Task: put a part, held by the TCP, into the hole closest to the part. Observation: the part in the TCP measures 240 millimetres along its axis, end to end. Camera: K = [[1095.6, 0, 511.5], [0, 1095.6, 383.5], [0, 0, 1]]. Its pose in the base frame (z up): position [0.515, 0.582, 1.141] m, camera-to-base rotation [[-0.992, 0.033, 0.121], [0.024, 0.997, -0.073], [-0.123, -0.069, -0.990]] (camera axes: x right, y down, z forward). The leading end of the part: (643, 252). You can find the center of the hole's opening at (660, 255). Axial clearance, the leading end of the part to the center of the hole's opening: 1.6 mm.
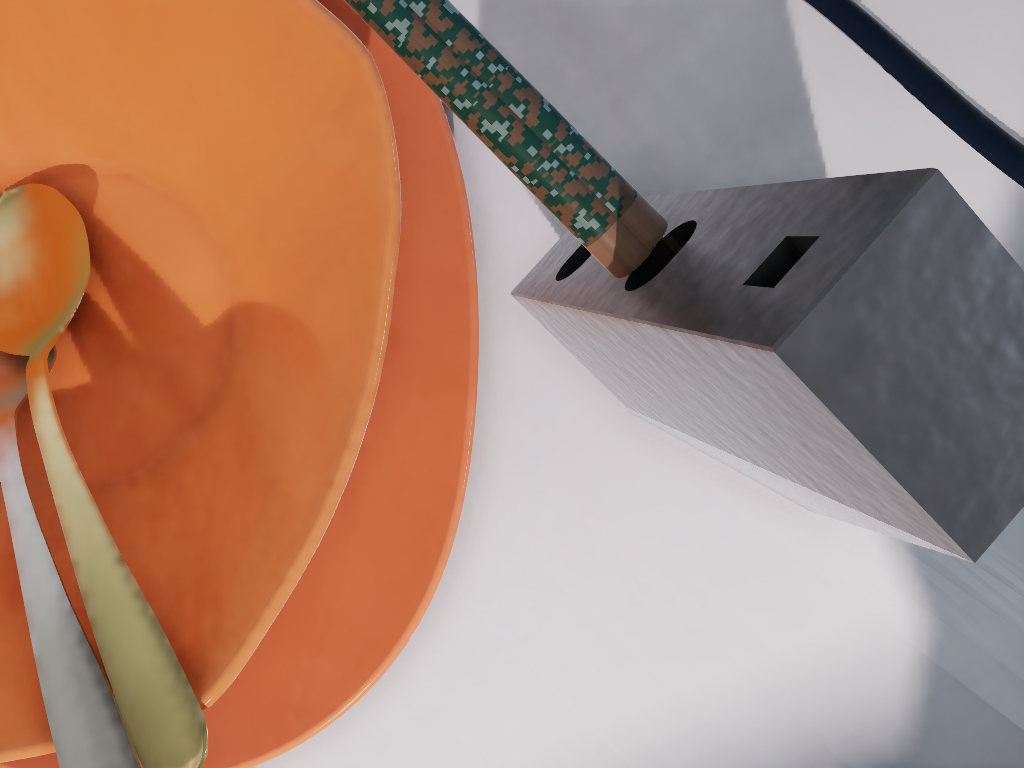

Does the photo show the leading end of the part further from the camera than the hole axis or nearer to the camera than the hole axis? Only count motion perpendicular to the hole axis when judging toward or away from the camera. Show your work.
Leading end at (643, 252), hole at (660, 255)
Gap along the axis ≈ 1.6 mm
Pushed straight in, it lands at (649, 258)
Its miss has a component of 5.5 px further from the camera
Scale that way ≈ 1.55 px/mm
Offset = 5.5 / 1.55 = 3.5 mm
Final answer: Further
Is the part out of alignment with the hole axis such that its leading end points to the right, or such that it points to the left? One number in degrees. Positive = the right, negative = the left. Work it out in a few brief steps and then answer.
Leading end at (643, 252)
50 mm back along its center line: (438, 44)
If it were straight, that would be at (440, 42)
The difference has a component of 2.8 px to the left
At about 6.14 px/mm, that's 2.8 / 6.14 = 0.5 mm
Its rear end leans asin(0.5 / 50) = 1° that way, so its leading end points to the right
Final answer: 1
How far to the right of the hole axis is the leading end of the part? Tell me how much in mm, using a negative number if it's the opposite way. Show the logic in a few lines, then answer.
Leading end at (643, 252), hole at (660, 255)
Gap along the axis ≈ 1.6 mm
Pushed straight in, it lands at (649, 258)
Its miss has a component of 9.7 px to the left
Scale that way ≈ 5.77 px/mm
Offset = 9.7 / 5.77 = 1.7 mm
Final answer: -1.7
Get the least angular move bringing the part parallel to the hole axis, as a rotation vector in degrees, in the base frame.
[0, -1, 0]
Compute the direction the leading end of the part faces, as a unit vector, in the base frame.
[-0.65, 0.66, -0.38]
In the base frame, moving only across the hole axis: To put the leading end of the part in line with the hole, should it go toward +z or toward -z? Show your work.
Move to the right ≈ 1.7 mm, along [-0.75, -0.65, 0.13]
Move further from the camera ≈ -3.6 mm, along [0.17, -0.38, -0.91]
z: 1.7 × 0.13 + -3.6 × -0.91 = 3.5 mm
Final answer: +z
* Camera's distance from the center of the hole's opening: 19.4 cm
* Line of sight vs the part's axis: 75°
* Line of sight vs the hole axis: 74°
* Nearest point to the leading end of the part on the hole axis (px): (654, 249)
